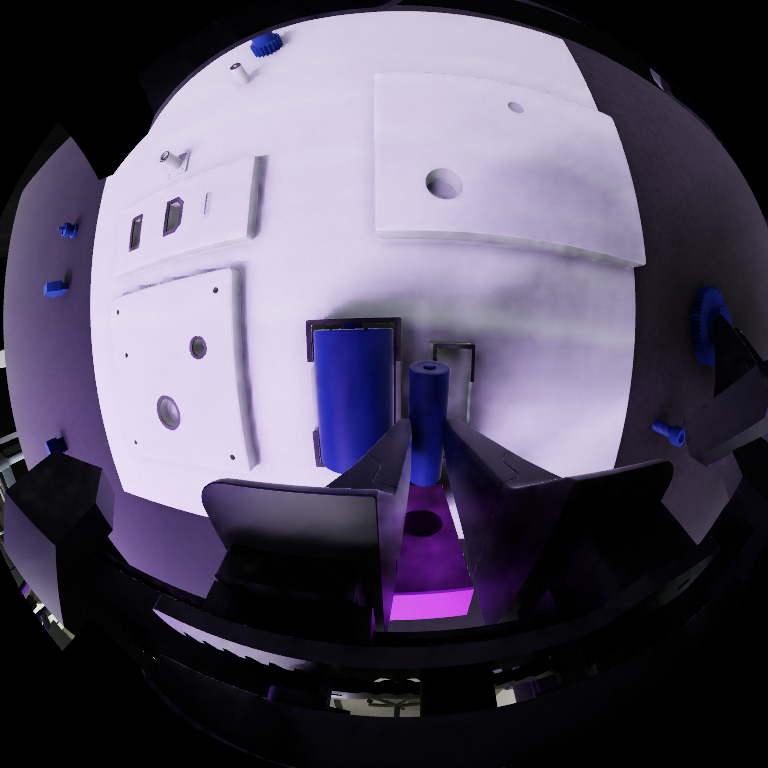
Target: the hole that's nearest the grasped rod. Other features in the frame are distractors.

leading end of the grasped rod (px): (423, 475)
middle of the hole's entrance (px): (421, 522)
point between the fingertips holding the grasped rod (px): (423, 431)
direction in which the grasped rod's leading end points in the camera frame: [0.02, 0.91, 0.40]
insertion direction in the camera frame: [0.02, 0.98, 0.20]
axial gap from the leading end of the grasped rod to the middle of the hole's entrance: 20.1 mm
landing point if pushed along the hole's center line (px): (422, 512)
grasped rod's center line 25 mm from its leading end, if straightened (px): (425, 421)
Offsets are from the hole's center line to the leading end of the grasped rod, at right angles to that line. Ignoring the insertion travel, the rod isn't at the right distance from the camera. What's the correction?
Bring it closer to the camera.
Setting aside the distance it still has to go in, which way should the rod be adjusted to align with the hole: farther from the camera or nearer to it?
Nearer
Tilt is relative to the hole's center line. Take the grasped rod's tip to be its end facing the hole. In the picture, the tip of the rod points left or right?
left
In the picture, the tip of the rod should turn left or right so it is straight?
right
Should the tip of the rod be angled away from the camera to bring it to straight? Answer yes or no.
no
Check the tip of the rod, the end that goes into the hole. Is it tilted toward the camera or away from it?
Away from it
